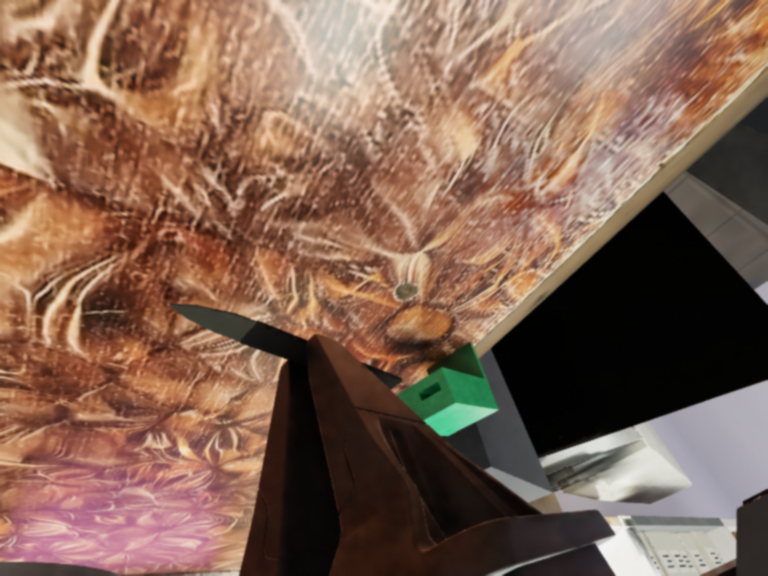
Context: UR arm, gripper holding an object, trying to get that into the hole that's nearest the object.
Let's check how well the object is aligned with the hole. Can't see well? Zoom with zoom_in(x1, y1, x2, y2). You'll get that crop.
zoom_in(370, 340, 470, 440)
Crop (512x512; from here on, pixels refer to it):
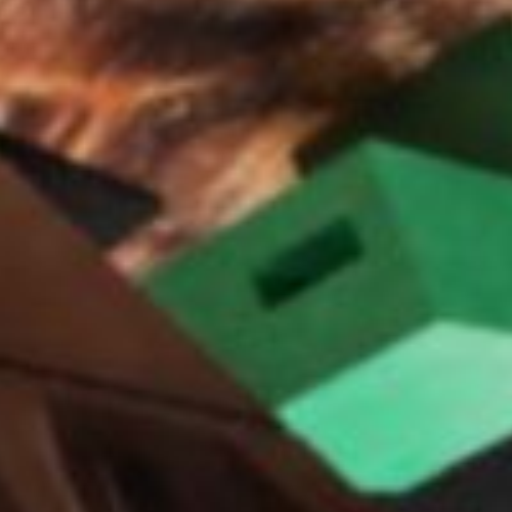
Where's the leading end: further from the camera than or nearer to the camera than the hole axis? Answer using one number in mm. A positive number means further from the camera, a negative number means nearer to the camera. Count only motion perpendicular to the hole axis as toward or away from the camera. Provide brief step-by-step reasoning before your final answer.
Leading end at [122, 235], hole at [306, 263]
Gap along the axis ≈ 25.4 mm
Pushed straight in, it lands at [321, 271]
Its miss has a component of 15.9 px nearer to the camera
Scale that way ≈ 10.55 px/mm
Offset = 15.9 / 10.55 = 1.5 mm
Answer: -1.5
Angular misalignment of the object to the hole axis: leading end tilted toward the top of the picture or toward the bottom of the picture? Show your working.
Leading end at [122, 235]
10 mm back along its center line: [28, 199]
If it were straight, that would be at [30, 218]
The difference has a component of 17.8 px toward the top of the picture
At about 15.31 px/mm, that's 17.8 / 15.31 = 1.2 mm
Its tail end leans asin(1.2 / 10) = 7° that way, so its leading end points toward the bottom of the picture
Answer: down
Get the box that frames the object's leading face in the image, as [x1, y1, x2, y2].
[80, 194, 165, 275]
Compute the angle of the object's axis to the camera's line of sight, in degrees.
43 degrees
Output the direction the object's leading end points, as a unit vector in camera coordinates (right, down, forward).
[0.65, 0.40, 0.64]
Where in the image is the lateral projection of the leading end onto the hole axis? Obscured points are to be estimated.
[107, 226]
